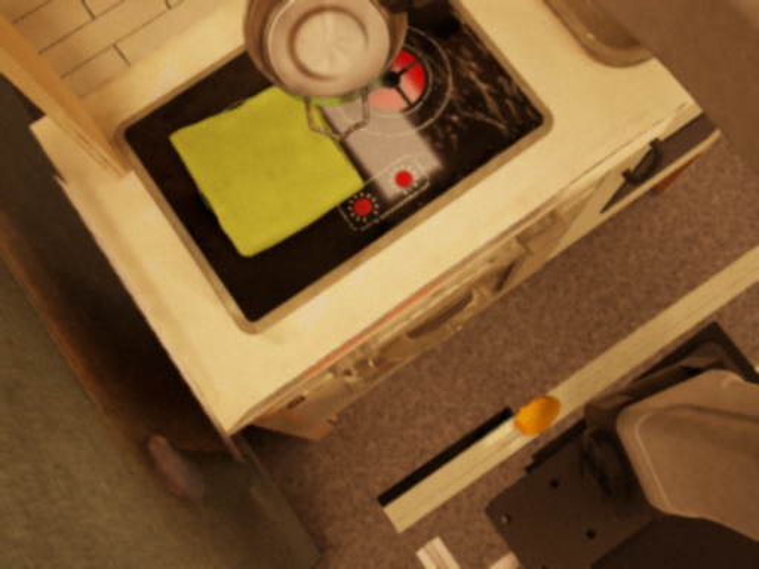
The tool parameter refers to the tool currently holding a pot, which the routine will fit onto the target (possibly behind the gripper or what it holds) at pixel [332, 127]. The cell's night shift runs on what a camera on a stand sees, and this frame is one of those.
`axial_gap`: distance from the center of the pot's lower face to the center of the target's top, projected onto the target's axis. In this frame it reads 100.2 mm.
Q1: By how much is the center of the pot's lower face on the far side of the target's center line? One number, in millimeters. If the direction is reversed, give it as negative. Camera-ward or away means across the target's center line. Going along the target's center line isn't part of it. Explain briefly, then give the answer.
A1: Bottom at (329, 44), target at (332, 127)
Gap along the axis ≈ 100.2 mm
Pushed straight on, it lands at (340, 108)
Its miss has a component of 16.4 px away from the camera
Scale that way ≈ 1.25 px/mm
Offset = 16.4 / 1.25 = 13.1 mm
=> 13.1
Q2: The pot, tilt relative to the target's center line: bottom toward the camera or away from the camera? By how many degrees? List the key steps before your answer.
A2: If it were straight, the pot would be seen about 28° from end-on
It's seen about 28° from end-on
Its upper end leans 28 - 28 = 0°
=> 0°
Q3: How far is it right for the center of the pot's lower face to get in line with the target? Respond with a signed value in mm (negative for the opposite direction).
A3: -9.1
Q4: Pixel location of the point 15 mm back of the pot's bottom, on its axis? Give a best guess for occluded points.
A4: (326, 32)
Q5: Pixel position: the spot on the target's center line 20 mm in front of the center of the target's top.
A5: (329, 116)
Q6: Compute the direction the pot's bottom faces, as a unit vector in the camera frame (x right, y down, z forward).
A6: [0.03, 0.19, 0.98]
